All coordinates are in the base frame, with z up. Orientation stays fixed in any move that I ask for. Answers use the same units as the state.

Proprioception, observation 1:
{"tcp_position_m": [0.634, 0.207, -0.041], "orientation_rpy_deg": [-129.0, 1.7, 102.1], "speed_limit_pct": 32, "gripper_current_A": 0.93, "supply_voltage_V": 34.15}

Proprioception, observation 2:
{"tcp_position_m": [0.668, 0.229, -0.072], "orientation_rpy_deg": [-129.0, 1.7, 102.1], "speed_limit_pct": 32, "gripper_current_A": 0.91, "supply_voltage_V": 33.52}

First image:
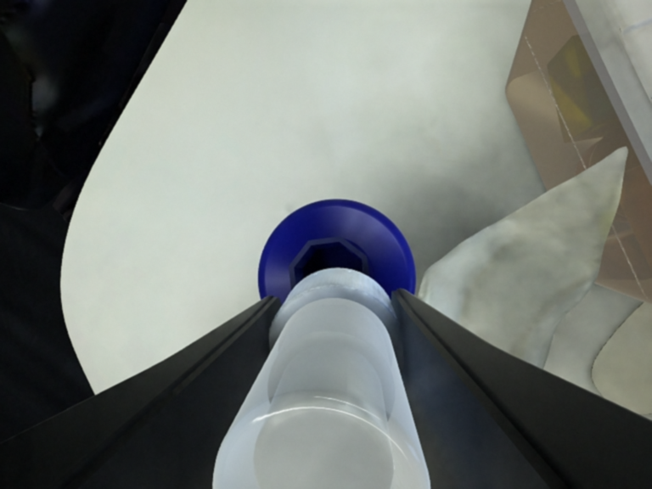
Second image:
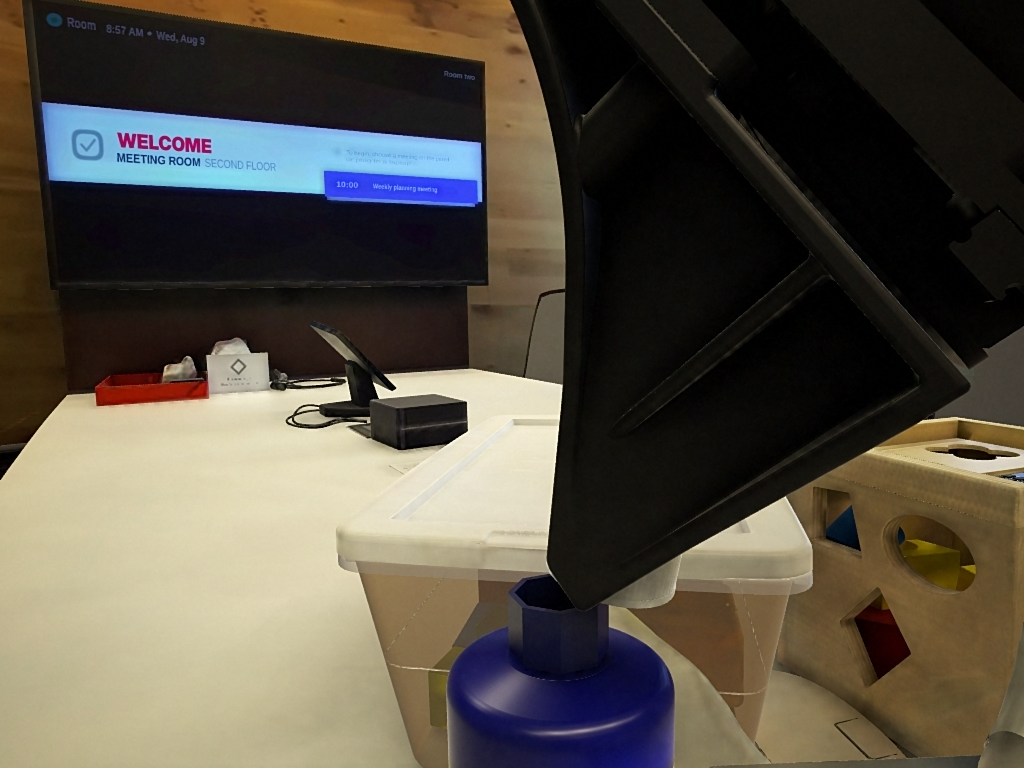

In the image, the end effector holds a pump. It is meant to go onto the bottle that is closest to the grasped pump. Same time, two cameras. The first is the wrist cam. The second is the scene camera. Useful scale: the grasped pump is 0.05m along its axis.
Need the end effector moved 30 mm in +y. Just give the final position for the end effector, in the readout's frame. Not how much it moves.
[0.668, 0.259, -0.072]
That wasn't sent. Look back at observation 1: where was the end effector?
[0.634, 0.207, -0.041]
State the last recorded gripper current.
0.91 A
